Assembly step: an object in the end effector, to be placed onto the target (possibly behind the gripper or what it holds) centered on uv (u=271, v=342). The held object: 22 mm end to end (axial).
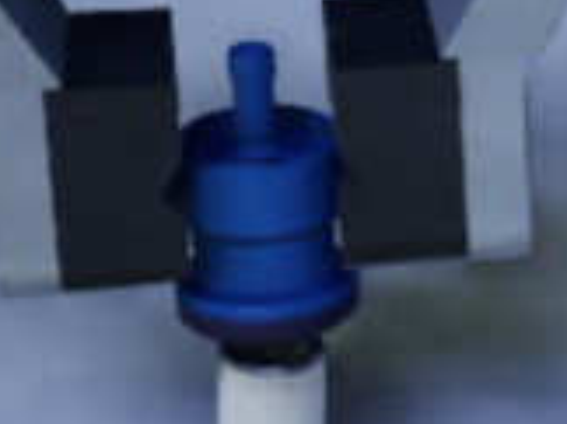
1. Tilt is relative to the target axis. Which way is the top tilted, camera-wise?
Away from the camera.
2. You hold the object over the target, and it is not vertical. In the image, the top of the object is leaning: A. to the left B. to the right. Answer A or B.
A
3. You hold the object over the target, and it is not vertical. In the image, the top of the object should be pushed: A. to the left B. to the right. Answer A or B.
B
